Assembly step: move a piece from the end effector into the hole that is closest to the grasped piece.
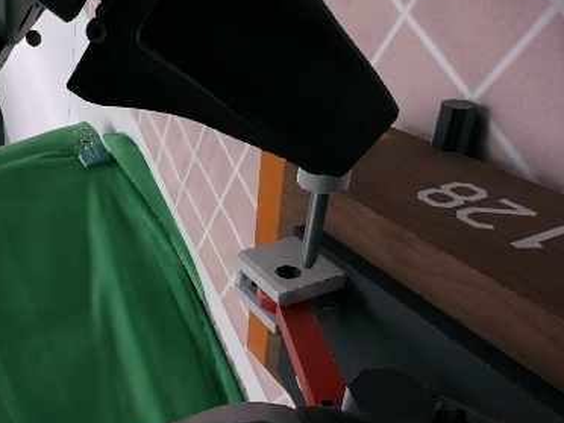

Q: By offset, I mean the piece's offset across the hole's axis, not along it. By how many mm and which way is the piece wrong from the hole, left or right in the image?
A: 5.5 mm right

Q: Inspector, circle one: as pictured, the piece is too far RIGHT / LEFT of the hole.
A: Right

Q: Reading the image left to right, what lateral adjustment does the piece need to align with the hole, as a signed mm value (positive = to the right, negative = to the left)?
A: -5.5 mm

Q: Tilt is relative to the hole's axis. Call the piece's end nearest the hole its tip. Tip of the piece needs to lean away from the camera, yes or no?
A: Yes

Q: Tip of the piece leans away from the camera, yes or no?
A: No

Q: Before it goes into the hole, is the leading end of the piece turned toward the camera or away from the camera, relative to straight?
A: toward

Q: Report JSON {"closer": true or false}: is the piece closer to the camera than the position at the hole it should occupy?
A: {"closer": true}

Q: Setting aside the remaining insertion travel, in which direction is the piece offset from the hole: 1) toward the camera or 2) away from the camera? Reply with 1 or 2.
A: 1

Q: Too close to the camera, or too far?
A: Too close.

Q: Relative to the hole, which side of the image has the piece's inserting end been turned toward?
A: Left

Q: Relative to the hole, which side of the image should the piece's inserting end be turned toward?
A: Right

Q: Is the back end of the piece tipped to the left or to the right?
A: right
